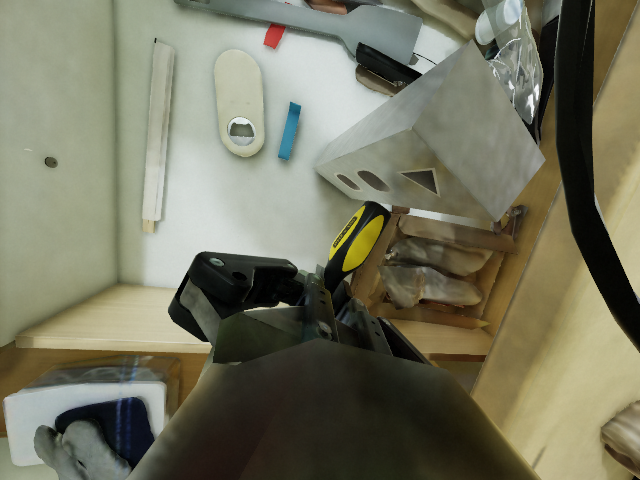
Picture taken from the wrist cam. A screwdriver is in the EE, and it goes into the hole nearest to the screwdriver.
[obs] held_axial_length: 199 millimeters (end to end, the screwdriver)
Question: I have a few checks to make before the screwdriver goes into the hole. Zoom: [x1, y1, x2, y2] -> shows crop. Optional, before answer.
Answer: [310, 150, 480, 320]
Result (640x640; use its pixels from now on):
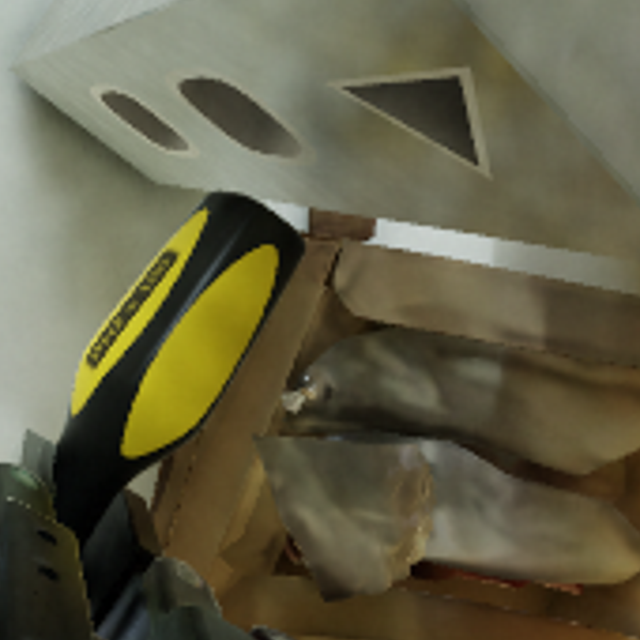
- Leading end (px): (263, 210)
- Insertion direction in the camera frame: [0.56, -0.82, -0.09]
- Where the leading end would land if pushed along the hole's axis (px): (298, 160)
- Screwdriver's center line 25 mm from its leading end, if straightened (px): (195, 308)
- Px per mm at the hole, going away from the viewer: 1.5
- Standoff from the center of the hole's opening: 12 mm
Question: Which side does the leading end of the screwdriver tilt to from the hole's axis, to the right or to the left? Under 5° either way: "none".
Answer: none
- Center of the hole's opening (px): (238, 118)
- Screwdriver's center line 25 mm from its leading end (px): (196, 308)
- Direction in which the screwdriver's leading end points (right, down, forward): [0.55, -0.83, -0.10]
